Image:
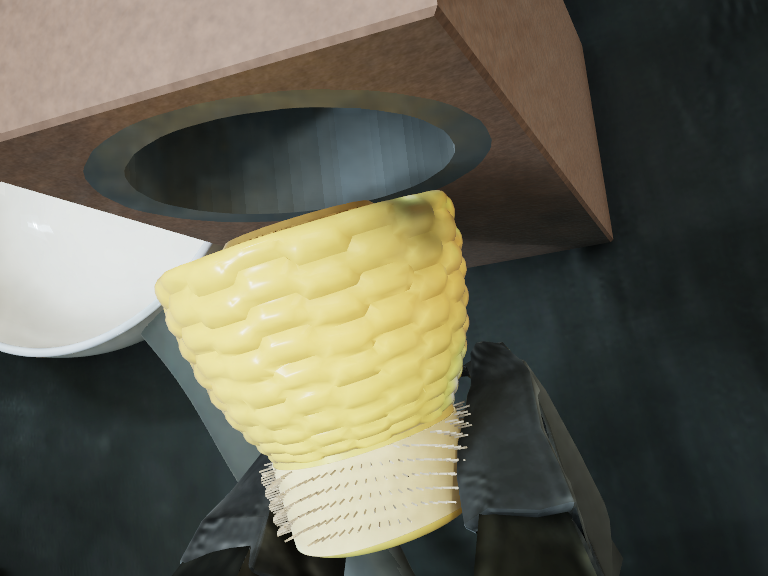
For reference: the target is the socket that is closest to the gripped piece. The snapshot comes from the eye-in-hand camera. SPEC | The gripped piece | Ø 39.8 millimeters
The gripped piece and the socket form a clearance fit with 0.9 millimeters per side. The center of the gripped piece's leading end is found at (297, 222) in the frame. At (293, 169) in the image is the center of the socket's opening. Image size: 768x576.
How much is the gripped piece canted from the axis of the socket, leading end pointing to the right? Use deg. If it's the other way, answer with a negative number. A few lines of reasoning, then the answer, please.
Leading end at (297, 222)
30 mm back along its center line: (366, 442)
If it were straight, that would be at (321, 456)
The difference has a component of 47.5 px to the right
At about 7.87 px/mm, that's 47.5 / 7.87 = 6.0 mm
Its back end leans asin(6.0 / 30) = 12° that way, so its leading end points to the left
Final answer: -12
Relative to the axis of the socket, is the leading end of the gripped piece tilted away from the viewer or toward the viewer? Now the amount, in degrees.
toward, 10°
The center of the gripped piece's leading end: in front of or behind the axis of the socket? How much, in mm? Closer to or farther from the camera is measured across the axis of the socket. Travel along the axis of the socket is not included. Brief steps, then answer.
Leading end at (297, 222), socket at (293, 169)
Gap along the axis ≈ 6.3 mm
Pushed straight in, it lands at (293, 175)
Its miss has a component of 5.9 px away from the viewer
Scale that way ≈ 2.36 px/mm
Offset = 5.9 / 2.36 = 2.5 mm
Final answer: behind, 2.5 mm
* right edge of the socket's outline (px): (454, 155)
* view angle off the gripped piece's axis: 86°
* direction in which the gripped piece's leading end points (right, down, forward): [-0.30, -0.95, -0.03]
